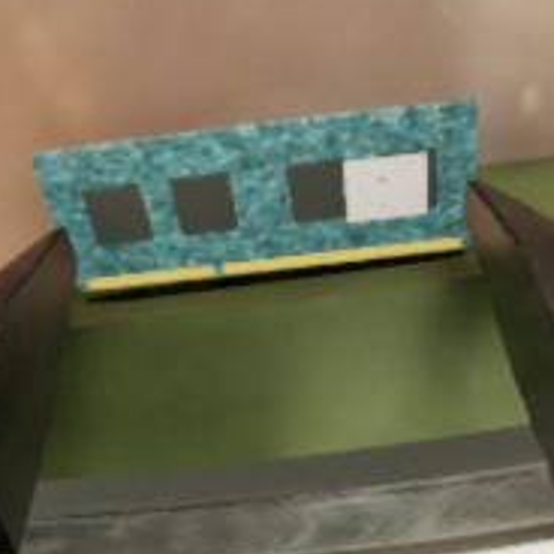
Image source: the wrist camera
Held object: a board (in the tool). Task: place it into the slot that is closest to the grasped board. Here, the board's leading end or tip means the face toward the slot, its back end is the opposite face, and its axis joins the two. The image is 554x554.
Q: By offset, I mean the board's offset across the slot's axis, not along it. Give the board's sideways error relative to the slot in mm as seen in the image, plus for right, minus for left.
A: -0.8 mm

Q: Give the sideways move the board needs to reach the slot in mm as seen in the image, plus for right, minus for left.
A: +0.8 mm

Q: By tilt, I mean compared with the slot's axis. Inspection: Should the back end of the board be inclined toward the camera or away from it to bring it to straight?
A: The back end should be inclined 23° away from the camera.

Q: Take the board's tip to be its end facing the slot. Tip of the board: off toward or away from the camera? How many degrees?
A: Away, 23°
